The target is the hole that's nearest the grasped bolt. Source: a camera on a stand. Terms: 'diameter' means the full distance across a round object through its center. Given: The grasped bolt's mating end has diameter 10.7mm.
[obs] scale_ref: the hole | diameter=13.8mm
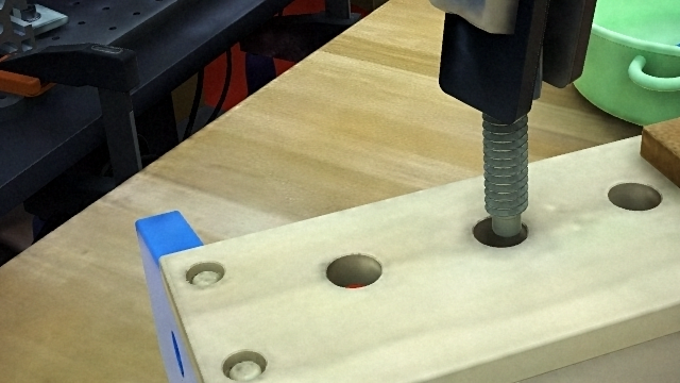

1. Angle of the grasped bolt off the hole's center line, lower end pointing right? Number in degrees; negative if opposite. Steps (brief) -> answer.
Lower end at [506, 229]
20 mm back along its center line: [505, 164]
If it were straight, that would be at [508, 163]
The difference has a component of 3.1 px left
At about 4.08 px/mm, that's 3.1 / 4.08 = 0.8 mm
Its back end leans asin(0.8 / 20) = 2° that way, so its lower end points right
Answer: +2
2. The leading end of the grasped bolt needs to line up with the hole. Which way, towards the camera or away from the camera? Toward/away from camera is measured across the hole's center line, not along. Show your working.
Lower end at [506, 229], hole at [500, 231]
Gap along the axis ≈ 1.1 mm
Pushed straight in, it lands at [506, 233]
Its miss has a component of 2.0 px towards the camera
Scale that way ≈ 2.23 px/mm
Offset = 2.0 / 2.23 = 0.9 mm
Answer: away
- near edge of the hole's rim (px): [499, 247]
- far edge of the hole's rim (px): [500, 215]
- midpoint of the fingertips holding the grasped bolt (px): [509, 83]
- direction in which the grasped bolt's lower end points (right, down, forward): [0.10, 0.84, 0.54]
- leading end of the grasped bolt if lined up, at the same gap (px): [500, 227]
